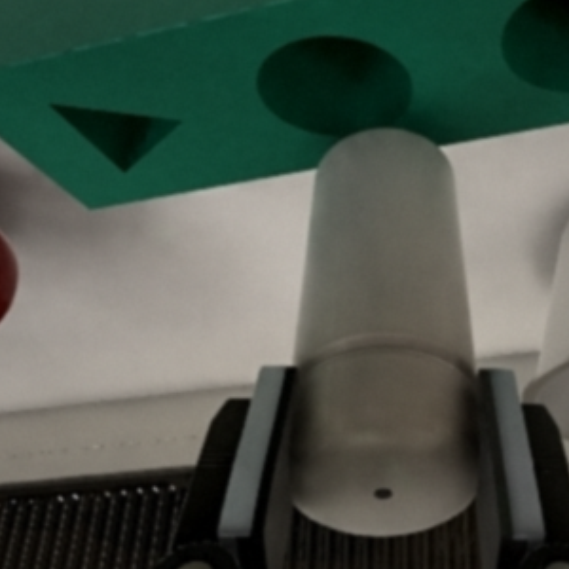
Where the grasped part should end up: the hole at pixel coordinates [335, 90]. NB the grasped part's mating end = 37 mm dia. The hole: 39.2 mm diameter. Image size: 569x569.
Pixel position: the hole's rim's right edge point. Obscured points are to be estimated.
(412, 94)

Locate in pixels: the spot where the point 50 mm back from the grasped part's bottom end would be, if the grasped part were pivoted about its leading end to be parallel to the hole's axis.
(380, 365)

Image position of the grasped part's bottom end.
(385, 180)

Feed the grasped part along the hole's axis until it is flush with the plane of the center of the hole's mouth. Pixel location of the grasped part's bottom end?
(386, 140)

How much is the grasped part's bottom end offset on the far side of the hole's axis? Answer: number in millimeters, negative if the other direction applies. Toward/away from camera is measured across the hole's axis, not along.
20.6

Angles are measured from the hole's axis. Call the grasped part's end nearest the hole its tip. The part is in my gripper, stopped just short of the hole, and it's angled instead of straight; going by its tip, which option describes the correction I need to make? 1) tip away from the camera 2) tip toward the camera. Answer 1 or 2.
2

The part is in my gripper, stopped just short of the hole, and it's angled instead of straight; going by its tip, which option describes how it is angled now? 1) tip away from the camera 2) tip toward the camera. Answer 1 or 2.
1

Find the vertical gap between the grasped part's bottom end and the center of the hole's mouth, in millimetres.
12.9 mm

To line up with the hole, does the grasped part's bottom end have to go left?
Yes

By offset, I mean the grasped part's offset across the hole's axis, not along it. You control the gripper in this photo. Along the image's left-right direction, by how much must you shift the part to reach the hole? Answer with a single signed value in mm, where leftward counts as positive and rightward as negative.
+14.1 mm

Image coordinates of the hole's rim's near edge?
(335, 36)

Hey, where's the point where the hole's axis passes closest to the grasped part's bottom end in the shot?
(332, 131)

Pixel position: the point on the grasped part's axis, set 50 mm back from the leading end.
(383, 329)
